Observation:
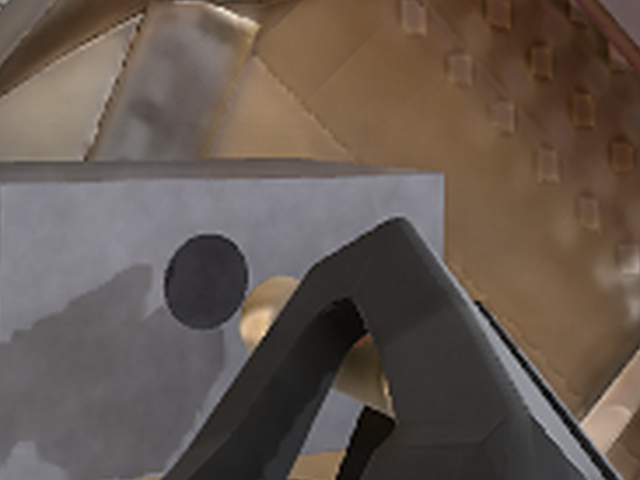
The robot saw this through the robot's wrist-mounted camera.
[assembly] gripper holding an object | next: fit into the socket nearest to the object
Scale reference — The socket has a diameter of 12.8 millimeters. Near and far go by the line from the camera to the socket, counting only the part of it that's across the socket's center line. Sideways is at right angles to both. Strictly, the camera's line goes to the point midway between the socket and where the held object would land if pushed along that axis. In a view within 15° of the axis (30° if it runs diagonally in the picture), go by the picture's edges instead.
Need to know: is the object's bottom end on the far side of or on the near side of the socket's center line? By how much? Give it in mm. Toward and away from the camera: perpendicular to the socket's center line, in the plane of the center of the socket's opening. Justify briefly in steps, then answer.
Leading end at x=275, y=319, socket at x=206, y=281
Gap along the axis ≈ 13.7 mm
Pushed straight in, it lands at x=225, y=305
Its miss has a component of 24.4 px to the far side
Scale that way ≈ 6.43 px/mm
Offset = 24.4 / 6.43 = 3.8 mm
Answer: 3.8 mm to the far side
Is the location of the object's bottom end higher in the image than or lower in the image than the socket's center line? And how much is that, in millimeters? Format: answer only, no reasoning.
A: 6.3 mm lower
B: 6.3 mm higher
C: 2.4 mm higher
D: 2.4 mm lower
D
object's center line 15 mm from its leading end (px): x=336, y=338
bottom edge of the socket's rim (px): x=193, y=329
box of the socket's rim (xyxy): [163, 233, 248, 329]
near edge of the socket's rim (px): x=165, y=270
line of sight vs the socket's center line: 28°
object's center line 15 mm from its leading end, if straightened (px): x=336, y=336
